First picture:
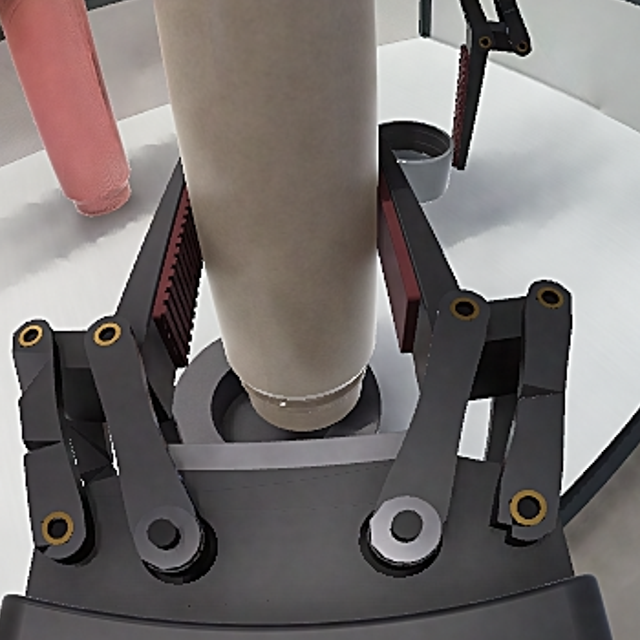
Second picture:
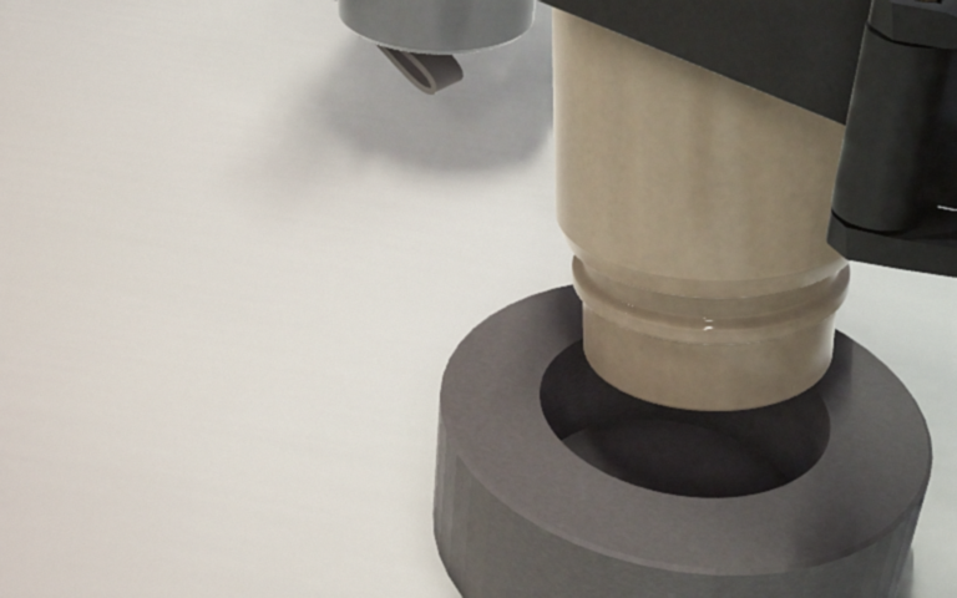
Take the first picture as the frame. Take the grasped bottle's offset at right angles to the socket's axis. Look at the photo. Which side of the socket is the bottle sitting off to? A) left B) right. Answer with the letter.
B
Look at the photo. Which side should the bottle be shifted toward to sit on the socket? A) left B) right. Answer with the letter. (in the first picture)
A
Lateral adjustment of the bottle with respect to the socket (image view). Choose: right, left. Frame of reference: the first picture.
Left
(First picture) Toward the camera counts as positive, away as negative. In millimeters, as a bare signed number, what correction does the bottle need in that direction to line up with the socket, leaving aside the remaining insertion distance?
3.4
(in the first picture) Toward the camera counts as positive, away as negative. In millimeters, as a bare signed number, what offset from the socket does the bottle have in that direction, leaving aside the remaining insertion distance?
-3.4
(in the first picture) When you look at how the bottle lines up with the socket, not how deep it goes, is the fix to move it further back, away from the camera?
No
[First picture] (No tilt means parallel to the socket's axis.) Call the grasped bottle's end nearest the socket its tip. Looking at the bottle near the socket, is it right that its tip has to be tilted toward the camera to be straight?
No
